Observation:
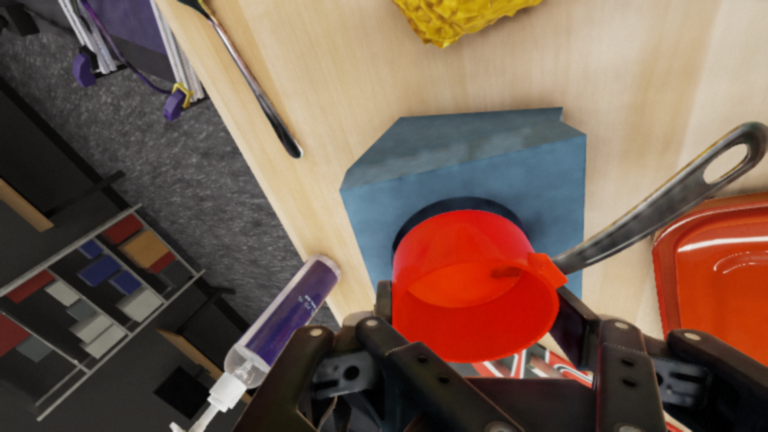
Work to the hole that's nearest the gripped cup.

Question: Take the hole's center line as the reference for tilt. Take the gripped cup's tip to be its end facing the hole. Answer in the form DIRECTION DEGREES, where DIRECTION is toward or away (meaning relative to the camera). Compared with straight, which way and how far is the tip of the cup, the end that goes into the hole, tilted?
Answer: toward 7

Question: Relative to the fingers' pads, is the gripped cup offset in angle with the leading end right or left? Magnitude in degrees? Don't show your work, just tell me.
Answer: 0°

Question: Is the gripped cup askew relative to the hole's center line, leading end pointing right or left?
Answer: right
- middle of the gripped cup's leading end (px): [460, 262]
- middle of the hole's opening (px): [459, 258]
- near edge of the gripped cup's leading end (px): [445, 210]
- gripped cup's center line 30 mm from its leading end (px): [469, 308]
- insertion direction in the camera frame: [0.03, -0.48, 0.88]
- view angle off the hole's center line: 37°
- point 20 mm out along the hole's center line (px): [466, 282]
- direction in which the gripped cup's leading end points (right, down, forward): [0.04, -0.59, 0.81]
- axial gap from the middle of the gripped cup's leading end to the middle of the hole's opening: 5 mm
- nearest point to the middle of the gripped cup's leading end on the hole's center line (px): [460, 263]
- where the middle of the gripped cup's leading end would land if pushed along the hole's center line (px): [458, 257]
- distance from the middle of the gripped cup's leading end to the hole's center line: 1 mm
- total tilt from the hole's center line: 8°
